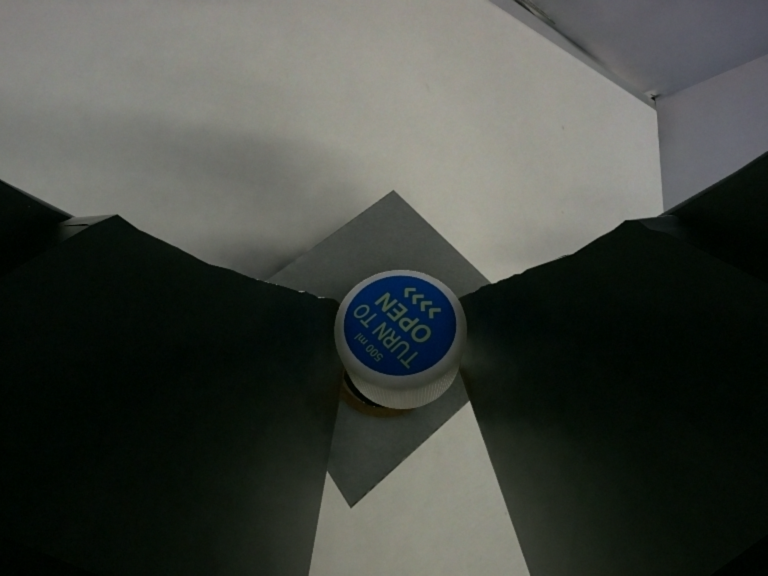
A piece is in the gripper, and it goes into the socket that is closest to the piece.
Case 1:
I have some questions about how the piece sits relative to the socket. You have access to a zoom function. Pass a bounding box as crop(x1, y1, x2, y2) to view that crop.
crop(250, 240, 490, 480)
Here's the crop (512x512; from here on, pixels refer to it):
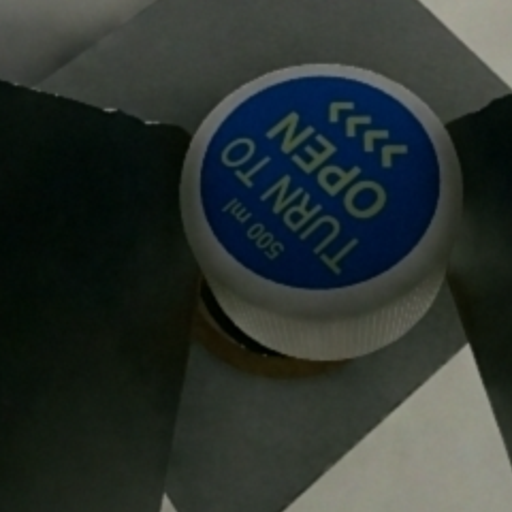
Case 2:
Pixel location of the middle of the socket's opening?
[286, 244]
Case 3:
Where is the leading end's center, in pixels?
[323, 233]
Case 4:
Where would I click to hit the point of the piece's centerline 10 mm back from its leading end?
[320, 197]
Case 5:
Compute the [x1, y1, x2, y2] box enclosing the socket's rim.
[182, 143, 392, 357]
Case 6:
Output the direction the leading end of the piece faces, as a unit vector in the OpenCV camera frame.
[0.08, 0.56, 0.82]
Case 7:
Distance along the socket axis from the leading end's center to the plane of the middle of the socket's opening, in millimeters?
Can't tell exactly from nearly end-on: roughly 19 to 31 mm. A side view would help.
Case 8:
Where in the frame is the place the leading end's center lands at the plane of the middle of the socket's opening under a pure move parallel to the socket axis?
[328, 261]
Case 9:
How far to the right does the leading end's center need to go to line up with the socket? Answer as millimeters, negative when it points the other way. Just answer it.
-7
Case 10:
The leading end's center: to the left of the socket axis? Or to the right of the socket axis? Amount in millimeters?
7 mm right
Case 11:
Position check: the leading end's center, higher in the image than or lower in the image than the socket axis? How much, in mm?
3 mm lower
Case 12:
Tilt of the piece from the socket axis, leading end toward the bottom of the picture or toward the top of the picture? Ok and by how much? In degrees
13 degrees down
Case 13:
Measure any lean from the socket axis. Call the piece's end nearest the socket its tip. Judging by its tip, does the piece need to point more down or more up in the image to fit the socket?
up
